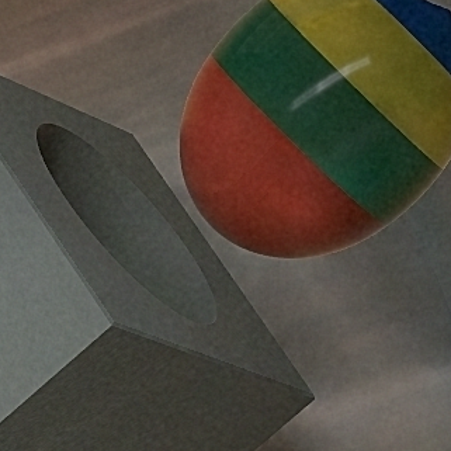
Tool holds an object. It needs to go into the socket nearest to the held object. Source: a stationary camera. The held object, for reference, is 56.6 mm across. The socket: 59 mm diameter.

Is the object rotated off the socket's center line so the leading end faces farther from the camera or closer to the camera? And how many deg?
11 deg closer
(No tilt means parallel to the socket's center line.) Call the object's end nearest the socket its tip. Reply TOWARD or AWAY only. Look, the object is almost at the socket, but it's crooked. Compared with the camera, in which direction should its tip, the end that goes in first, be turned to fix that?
AWAY
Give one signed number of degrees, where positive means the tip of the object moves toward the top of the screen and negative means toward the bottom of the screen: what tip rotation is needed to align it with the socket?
5
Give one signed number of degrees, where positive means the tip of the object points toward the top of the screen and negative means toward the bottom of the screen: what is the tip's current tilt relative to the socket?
-5
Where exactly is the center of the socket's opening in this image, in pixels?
[127, 223]
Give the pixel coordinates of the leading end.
[212, 228]
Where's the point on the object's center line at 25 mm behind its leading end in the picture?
[290, 147]
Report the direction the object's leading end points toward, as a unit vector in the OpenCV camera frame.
[-0.69, 0.72, 0.09]
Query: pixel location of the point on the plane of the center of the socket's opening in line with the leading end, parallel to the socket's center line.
[167, 267]
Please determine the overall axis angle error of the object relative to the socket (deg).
12
